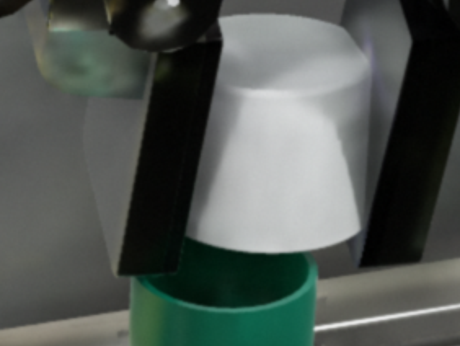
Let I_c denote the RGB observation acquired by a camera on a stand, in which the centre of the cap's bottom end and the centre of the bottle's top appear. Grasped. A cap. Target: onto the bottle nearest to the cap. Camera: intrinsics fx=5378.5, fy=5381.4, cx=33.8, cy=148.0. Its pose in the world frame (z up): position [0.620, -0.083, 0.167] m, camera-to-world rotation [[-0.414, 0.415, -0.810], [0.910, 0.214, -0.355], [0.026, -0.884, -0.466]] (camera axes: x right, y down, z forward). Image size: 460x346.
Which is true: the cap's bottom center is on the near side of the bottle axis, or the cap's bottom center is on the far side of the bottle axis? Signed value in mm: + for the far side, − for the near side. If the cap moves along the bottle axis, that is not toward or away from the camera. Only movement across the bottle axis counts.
5.1
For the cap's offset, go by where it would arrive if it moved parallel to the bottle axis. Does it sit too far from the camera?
Yes.
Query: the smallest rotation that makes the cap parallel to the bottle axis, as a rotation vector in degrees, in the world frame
[-2, 4, 0]
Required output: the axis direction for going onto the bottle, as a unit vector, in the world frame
[0.00, 0.00, -1.00]
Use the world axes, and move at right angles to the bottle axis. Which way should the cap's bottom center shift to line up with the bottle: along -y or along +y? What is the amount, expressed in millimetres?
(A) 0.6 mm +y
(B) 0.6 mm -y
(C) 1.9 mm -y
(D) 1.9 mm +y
C
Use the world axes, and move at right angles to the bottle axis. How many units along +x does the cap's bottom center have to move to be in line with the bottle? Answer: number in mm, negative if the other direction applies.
6.2
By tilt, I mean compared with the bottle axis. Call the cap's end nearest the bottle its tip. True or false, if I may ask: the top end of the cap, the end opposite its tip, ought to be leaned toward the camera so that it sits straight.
True
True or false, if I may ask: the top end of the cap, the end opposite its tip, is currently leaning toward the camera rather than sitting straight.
False
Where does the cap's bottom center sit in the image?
(264, 210)
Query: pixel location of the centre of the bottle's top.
(224, 266)
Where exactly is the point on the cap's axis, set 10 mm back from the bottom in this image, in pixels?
(267, 125)
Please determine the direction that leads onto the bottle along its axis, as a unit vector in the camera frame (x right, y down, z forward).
[-0.03, 0.88, 0.47]
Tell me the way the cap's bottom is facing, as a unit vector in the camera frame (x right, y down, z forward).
[-0.02, 0.92, 0.40]
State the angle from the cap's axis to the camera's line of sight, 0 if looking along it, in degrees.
66
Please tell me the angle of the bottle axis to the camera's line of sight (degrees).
61
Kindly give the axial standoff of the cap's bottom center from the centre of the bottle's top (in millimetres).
4.4
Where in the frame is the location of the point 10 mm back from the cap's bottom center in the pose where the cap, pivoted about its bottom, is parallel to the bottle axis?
(269, 128)
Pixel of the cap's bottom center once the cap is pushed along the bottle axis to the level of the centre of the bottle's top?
(262, 245)
